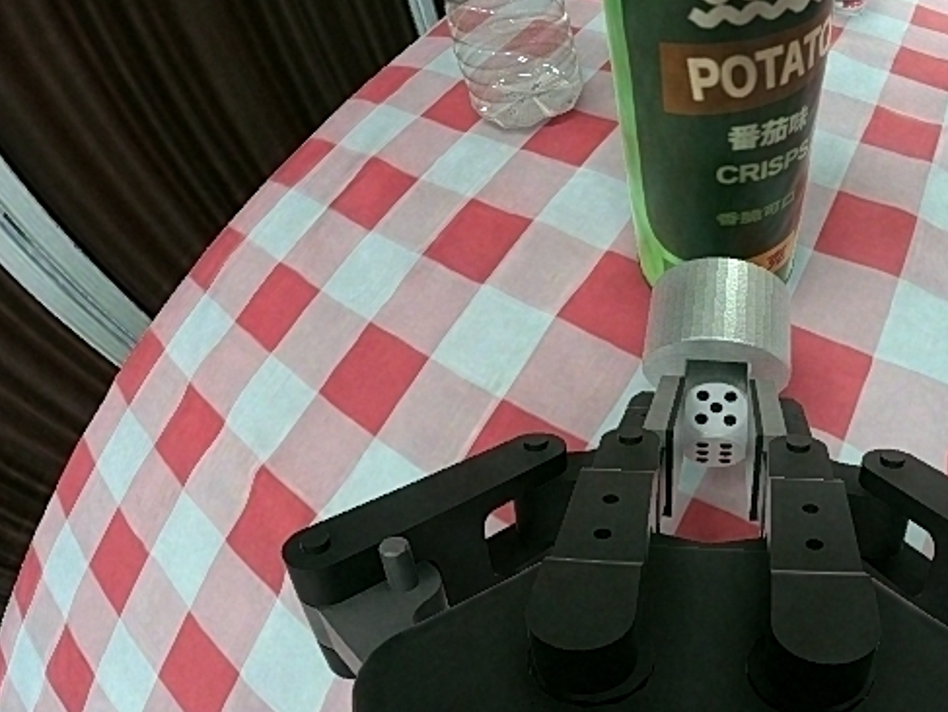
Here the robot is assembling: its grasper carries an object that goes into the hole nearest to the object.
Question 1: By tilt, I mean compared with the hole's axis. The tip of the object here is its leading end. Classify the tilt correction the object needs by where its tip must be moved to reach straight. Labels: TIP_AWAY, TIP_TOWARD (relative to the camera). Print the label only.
TIP_TOWARD
